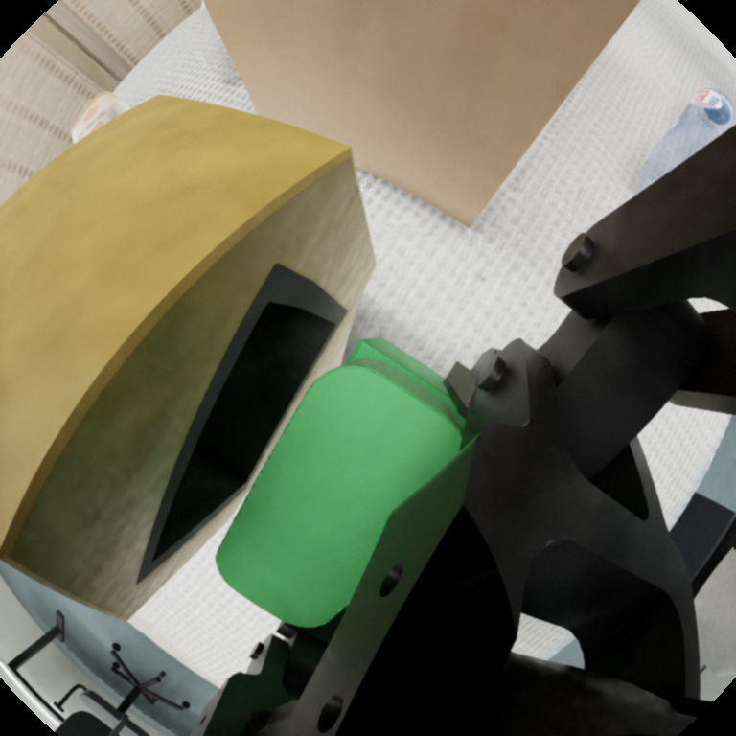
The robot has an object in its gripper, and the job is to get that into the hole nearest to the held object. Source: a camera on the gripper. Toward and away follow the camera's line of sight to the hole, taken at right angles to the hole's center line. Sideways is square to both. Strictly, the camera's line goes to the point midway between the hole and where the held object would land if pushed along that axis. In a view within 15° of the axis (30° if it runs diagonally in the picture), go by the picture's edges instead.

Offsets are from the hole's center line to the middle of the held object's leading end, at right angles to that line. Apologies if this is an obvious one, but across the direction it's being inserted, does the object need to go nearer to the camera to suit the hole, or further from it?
nearer
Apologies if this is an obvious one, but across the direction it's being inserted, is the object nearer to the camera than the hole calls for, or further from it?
further
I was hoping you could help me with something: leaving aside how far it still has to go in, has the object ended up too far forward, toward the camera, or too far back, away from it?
back
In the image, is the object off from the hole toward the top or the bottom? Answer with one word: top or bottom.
top
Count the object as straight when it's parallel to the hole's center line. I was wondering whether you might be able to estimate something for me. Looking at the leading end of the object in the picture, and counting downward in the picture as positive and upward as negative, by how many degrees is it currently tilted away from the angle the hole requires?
-2°
